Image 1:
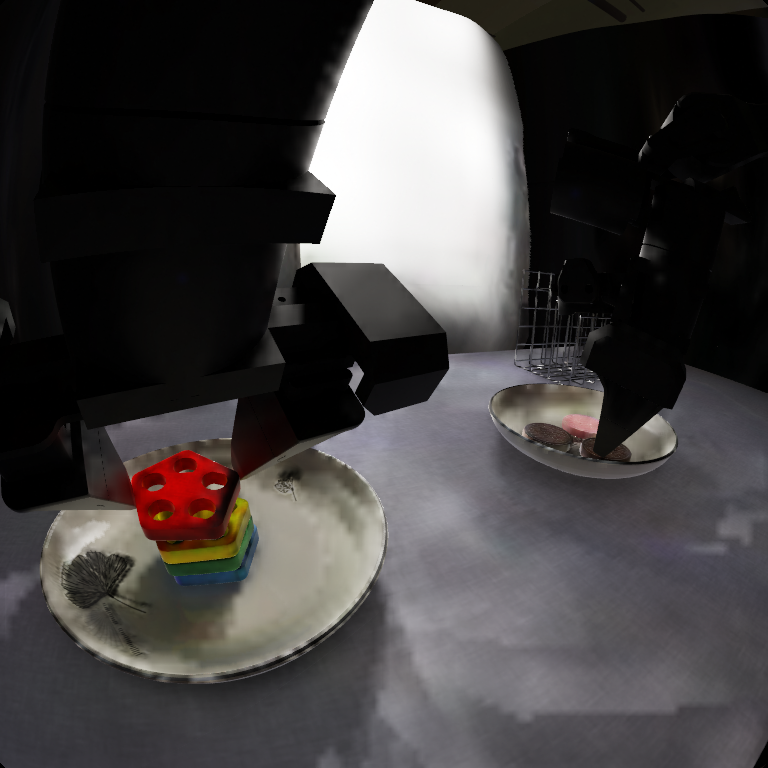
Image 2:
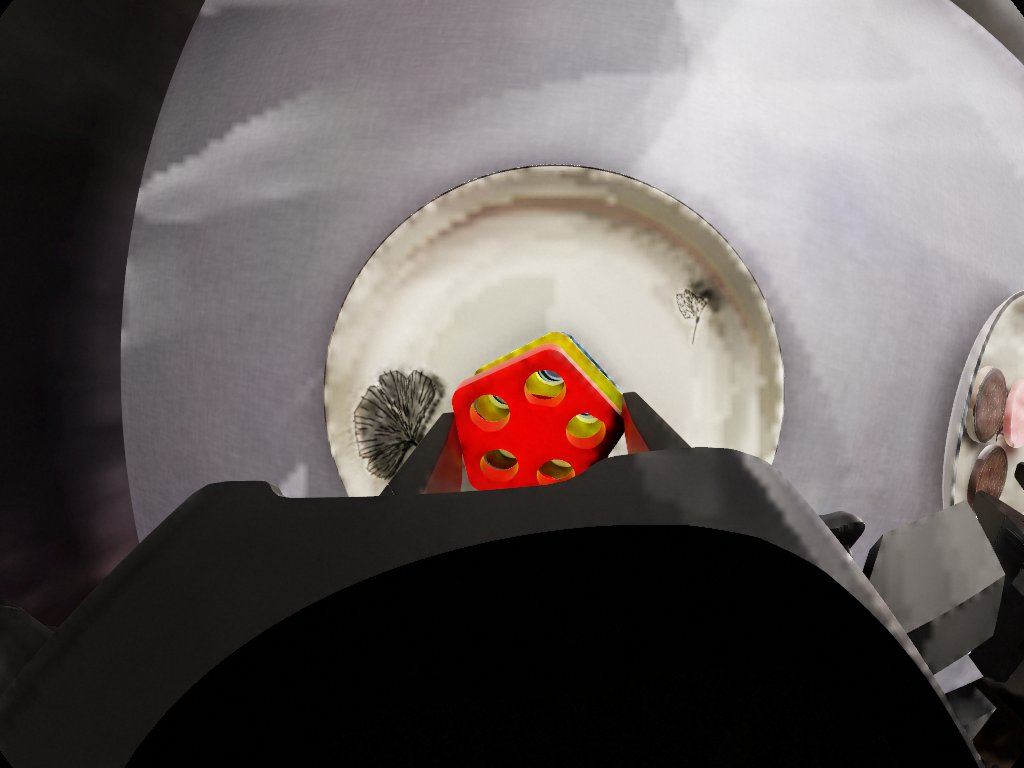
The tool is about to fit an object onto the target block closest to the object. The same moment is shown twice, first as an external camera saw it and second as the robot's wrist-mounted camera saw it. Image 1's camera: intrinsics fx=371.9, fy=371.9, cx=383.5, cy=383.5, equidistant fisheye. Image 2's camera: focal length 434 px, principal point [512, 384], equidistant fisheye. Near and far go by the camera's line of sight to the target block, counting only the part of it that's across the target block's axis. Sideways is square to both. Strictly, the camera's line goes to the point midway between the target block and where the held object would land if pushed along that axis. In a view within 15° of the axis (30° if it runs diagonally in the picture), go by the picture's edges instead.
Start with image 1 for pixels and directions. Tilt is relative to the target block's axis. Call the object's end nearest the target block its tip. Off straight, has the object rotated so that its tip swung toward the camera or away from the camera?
Away from the camera

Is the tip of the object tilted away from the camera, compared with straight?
Yes

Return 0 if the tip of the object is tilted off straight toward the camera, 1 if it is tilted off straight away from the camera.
1

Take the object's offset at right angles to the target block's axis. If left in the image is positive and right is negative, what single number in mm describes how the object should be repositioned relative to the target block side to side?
-3 mm

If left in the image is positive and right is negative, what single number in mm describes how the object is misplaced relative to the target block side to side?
+3 mm

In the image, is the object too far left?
Yes

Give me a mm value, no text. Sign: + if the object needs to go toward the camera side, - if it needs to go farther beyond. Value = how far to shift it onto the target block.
-2
